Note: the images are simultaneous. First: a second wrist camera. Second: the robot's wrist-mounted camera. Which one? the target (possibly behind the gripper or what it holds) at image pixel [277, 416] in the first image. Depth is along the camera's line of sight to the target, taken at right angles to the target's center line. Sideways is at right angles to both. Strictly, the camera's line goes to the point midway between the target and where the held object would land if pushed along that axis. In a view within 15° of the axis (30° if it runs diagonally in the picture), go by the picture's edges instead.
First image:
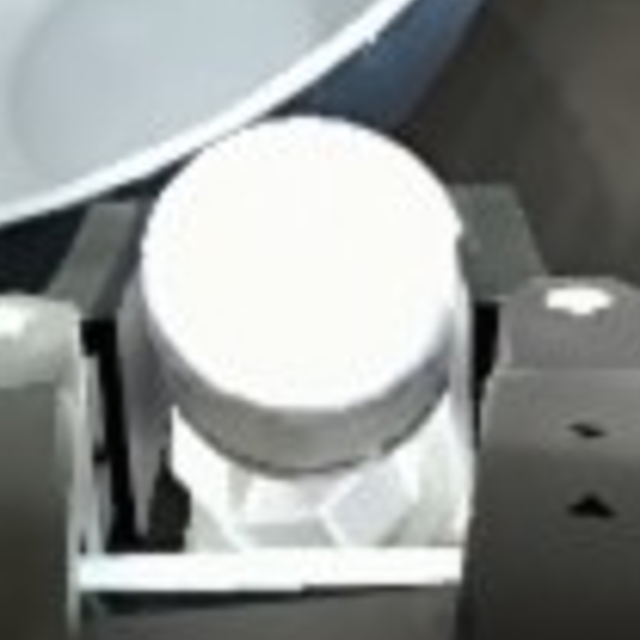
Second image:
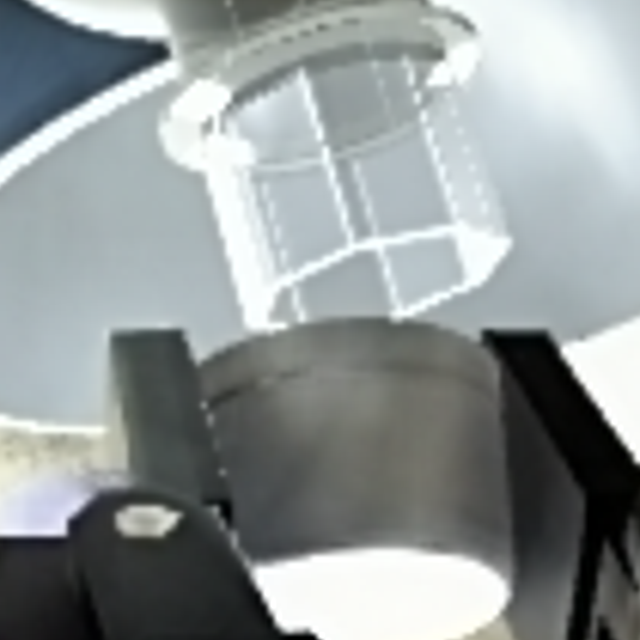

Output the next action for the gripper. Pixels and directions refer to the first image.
Tilt the grasped cap's back end 6° left and 14° farther from the camera, pivoting on its leading end. Move the grasped cap 7.1 mm left and 1.7 mm closer to the camera. Then push it straight on.
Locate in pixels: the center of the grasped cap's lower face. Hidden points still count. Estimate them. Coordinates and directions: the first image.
x=308, y=338
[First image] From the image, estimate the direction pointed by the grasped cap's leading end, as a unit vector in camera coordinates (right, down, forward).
[0.01, 0.36, 0.93]
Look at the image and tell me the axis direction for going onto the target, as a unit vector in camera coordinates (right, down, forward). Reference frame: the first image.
[0.21, 0.49, 0.84]
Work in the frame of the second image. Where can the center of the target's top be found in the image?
x=378, y=285
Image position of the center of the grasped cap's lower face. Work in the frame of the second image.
x=336, y=393
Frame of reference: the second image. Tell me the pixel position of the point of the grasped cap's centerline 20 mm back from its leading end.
x=353, y=590
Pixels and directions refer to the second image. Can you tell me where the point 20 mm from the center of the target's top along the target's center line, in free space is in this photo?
x=433, y=484
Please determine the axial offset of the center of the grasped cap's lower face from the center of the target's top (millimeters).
8.4 mm
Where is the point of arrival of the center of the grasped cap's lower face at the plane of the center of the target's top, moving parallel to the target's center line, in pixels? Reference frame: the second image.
x=314, y=312
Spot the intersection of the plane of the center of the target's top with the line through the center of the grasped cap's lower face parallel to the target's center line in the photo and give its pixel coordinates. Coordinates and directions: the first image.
x=325, y=371
